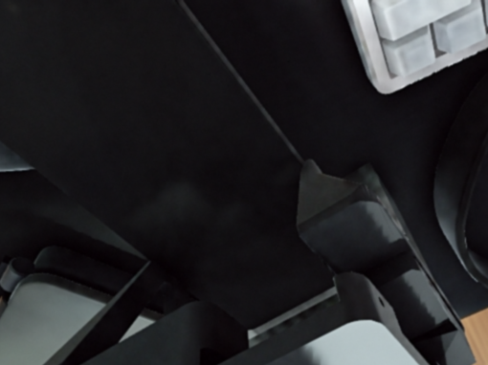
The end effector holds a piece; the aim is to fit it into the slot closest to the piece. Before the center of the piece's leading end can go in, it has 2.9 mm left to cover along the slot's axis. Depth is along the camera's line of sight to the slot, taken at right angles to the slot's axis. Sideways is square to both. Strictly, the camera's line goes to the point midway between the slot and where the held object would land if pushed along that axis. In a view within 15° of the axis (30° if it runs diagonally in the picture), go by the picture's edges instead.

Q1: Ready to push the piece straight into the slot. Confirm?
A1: Yes. It's lined up and straight, so guide it straight in.
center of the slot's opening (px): (308, 296)
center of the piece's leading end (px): (306, 295)
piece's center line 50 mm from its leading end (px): (243, 231)
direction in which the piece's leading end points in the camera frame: [0.53, 0.62, 0.58]
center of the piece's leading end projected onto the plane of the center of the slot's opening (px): (309, 298)
